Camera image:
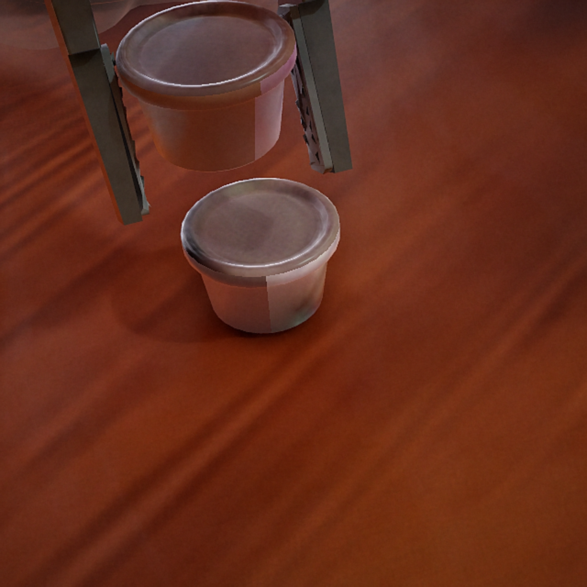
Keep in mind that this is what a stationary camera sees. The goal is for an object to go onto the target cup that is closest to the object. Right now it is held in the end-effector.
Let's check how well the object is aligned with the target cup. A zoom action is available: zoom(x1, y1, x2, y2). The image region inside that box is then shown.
zoom(50, 0, 410, 360)
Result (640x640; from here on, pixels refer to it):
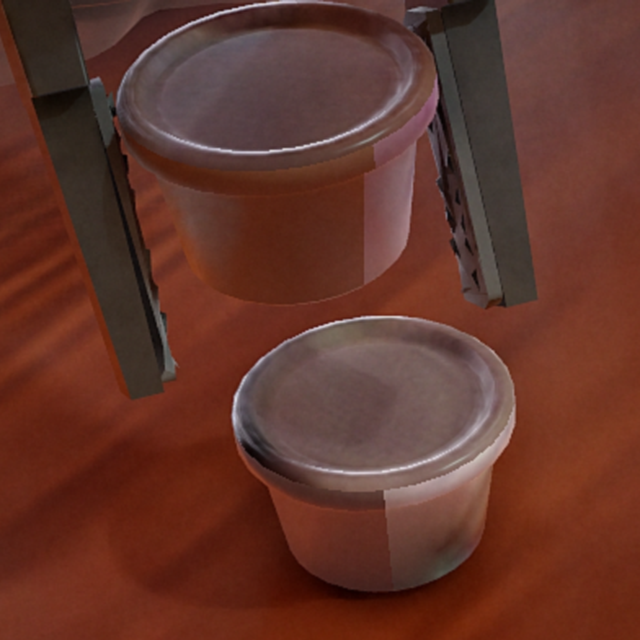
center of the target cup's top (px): (372, 395)
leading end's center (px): (298, 243)
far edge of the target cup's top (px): (361, 312)
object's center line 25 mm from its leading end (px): (275, 81)
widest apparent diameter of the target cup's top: 283 px
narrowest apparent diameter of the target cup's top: 171 px
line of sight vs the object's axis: 56°
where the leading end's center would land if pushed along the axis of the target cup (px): (319, 419)
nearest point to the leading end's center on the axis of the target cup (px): (354, 219)
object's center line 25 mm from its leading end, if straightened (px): (278, 80)
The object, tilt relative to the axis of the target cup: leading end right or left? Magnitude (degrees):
right, 1°
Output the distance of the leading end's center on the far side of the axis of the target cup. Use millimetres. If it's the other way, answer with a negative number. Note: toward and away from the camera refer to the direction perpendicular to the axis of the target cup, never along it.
-4.4
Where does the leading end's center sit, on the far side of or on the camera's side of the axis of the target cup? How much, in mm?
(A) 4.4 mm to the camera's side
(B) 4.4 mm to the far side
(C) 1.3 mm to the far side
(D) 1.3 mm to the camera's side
A
